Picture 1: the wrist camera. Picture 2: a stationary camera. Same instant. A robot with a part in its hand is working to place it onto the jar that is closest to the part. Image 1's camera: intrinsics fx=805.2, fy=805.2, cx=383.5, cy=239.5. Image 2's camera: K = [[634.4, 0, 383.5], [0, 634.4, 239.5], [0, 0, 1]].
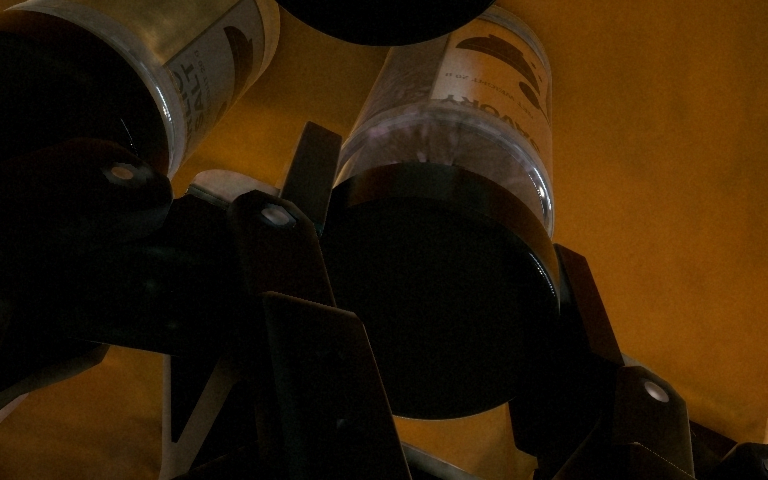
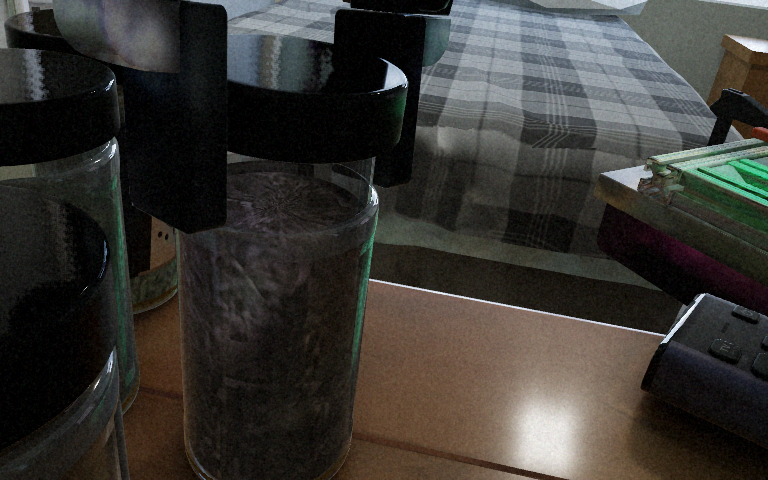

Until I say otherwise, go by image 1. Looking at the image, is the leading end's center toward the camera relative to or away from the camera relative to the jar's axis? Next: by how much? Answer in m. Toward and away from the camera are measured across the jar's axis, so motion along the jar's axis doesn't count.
away, 0.0019 m

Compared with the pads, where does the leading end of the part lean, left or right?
right

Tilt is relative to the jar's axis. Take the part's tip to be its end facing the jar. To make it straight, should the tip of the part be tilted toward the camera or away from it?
The tip should be tilted 2° away from the camera.
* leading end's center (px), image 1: [424, 277]
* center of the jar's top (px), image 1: [434, 224]
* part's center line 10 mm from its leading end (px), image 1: [417, 314]
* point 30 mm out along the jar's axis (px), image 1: [411, 322]
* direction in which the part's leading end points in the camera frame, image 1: [0.16, -0.55, 0.82]
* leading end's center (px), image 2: [289, 120]
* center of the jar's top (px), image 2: [278, 186]
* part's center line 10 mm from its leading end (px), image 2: [293, 71]
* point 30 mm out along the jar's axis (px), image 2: [283, 42]
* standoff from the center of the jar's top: 0.0149 m
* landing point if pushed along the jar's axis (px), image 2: [287, 187]
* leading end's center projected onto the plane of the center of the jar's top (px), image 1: [434, 233]
